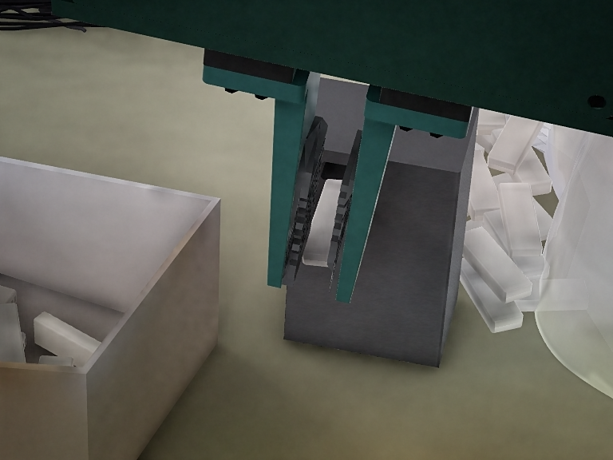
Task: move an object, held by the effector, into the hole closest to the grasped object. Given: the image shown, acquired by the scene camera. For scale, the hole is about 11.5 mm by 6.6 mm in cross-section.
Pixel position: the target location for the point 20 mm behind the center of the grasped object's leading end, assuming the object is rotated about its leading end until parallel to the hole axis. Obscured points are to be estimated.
(330, 227)

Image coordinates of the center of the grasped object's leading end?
(344, 185)

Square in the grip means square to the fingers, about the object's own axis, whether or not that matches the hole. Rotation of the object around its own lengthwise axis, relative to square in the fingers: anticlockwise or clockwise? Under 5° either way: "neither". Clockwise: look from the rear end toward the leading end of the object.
anticlockwise

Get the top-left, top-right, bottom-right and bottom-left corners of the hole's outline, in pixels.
(321, 161), (359, 167), (358, 185), (320, 178)

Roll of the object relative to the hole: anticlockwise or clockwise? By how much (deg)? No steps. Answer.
7° anticlockwise

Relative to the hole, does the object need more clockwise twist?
Yes.

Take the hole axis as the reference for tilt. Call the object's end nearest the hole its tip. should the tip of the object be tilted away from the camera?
yes

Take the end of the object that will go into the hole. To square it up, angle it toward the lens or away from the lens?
Away from the lens

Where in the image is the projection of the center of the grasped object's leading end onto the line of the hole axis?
(339, 175)

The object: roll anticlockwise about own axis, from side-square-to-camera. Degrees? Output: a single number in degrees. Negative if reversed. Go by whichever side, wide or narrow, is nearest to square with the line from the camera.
18

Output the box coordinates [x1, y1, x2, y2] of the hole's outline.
[320, 161, 359, 185]

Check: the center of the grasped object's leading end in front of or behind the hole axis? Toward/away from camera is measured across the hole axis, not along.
behind

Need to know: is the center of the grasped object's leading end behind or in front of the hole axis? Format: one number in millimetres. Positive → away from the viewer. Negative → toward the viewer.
2.8

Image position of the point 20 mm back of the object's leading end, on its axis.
(328, 231)

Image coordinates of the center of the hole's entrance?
(340, 173)

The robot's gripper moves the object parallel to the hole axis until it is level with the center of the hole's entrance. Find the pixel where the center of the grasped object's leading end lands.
(345, 182)

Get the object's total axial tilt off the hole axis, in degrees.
6
